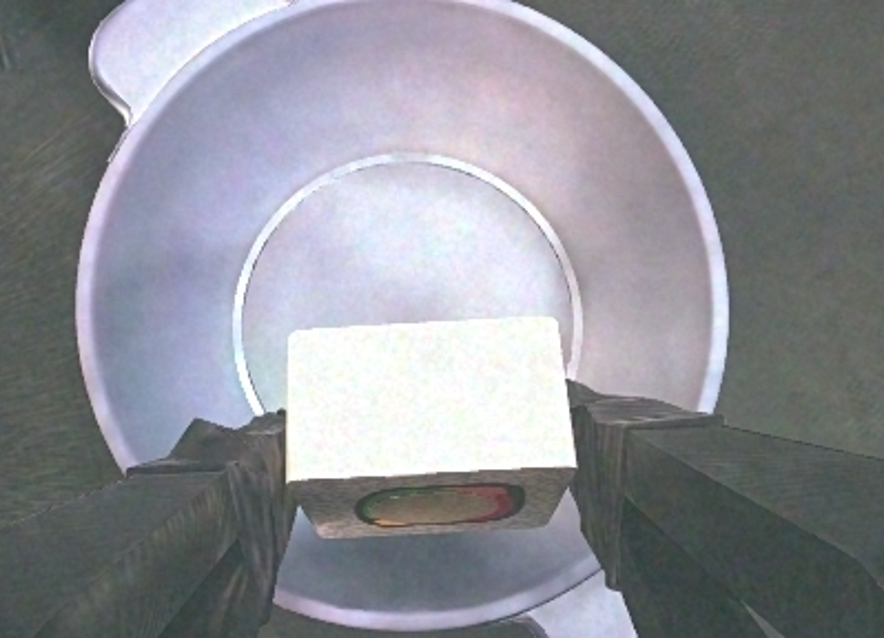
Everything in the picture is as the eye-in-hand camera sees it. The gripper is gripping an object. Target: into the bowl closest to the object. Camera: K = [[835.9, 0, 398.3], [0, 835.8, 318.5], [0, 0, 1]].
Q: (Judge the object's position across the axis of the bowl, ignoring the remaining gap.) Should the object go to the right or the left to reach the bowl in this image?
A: The left

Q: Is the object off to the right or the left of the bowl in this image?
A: The right

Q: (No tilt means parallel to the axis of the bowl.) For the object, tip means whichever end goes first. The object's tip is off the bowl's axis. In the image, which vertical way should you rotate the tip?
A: Up

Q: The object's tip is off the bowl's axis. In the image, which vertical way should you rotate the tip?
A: Up

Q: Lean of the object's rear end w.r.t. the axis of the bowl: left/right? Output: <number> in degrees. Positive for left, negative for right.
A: 1

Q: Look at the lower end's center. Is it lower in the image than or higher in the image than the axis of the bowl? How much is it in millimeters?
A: Lower, 32 mm

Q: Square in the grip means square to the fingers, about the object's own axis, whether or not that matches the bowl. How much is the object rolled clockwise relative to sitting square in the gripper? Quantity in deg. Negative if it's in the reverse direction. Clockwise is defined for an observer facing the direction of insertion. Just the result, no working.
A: 1

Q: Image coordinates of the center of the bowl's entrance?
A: (400, 292)

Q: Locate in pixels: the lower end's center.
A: (429, 471)

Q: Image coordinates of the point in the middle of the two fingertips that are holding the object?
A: (426, 425)

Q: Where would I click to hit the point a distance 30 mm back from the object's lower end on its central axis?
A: (427, 411)

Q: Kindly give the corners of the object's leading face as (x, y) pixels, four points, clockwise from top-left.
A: (321, 417), (530, 406), (544, 528), (322, 539)

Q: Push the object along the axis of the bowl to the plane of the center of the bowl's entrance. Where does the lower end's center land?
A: (429, 468)

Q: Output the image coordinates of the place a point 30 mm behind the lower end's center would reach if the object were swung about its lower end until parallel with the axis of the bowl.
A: (432, 487)
